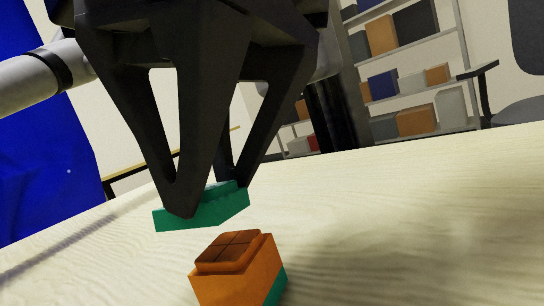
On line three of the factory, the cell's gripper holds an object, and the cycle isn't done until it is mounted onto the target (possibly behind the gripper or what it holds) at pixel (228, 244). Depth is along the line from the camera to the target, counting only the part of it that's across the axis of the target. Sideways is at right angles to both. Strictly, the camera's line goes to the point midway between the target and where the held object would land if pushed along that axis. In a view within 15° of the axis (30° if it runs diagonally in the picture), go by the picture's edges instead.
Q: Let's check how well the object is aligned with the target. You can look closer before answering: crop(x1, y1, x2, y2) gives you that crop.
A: crop(100, 136, 270, 306)
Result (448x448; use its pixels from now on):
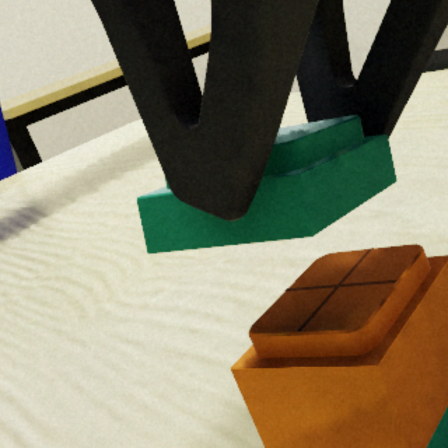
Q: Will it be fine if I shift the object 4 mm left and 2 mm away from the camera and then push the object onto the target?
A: Not yet. That move goes the wrong way. Swing the object's top 10° left and 7° towards the camera, pivoting on its leading end. Turn it 6° clockwise, as seen from its top. Shift the object 4 mm right and 2 mm away from the camera. Then push it straight on.
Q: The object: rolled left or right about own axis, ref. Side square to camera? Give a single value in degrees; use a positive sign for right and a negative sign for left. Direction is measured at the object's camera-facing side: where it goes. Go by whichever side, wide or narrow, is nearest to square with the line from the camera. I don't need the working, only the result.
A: -36
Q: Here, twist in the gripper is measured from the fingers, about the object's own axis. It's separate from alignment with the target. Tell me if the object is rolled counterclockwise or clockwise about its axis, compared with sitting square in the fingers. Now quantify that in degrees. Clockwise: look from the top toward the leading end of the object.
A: 12° counterclockwise
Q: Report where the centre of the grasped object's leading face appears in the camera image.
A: (282, 215)
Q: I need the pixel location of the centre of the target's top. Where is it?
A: (338, 285)
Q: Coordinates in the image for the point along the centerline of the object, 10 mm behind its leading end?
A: (270, 159)
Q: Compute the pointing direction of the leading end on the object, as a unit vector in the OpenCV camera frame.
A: [0.20, 0.98, 0.01]
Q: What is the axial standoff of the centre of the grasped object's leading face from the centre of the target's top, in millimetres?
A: 17
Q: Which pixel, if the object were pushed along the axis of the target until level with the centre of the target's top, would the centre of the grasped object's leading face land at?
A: (316, 300)
